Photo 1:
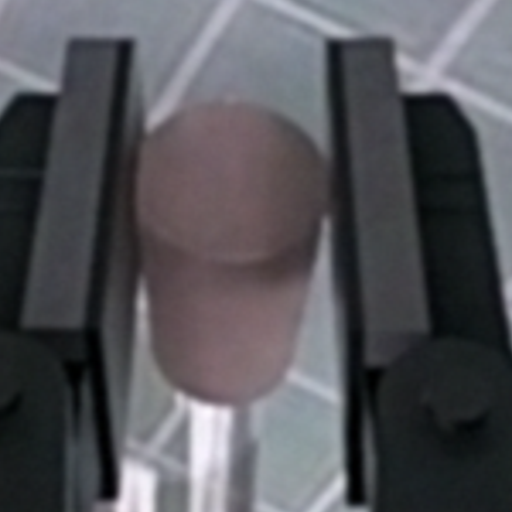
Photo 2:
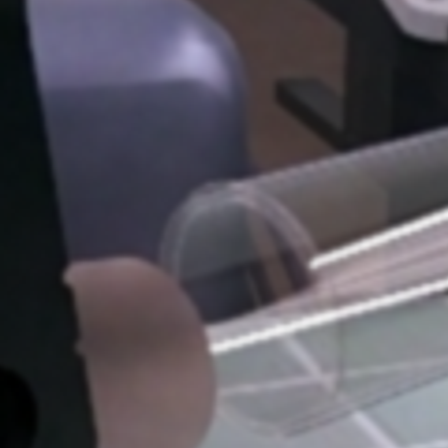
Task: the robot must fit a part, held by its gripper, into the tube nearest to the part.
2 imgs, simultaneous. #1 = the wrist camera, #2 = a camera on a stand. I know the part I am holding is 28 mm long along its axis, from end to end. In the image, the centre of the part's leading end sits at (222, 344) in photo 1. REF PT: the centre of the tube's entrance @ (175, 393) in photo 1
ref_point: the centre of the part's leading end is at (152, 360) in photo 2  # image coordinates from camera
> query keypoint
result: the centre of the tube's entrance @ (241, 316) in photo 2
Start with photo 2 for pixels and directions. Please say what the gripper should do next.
Tilt the part's rear end 3° down in the image, pivoting on its leading end. Shift the part 1.0 mm up in the image and 5.4 mm towards the camera. Then push it straight in.
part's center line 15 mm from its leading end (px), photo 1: (226, 255)
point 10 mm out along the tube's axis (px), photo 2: (132, 351)
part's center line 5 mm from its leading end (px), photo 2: (96, 375)
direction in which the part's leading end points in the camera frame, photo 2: [0.66, -0.25, 0.71]
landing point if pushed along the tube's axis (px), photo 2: (204, 343)
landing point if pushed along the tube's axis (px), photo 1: (220, 373)

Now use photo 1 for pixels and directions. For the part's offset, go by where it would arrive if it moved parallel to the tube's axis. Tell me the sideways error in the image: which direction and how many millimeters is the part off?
Right, 4.7 mm
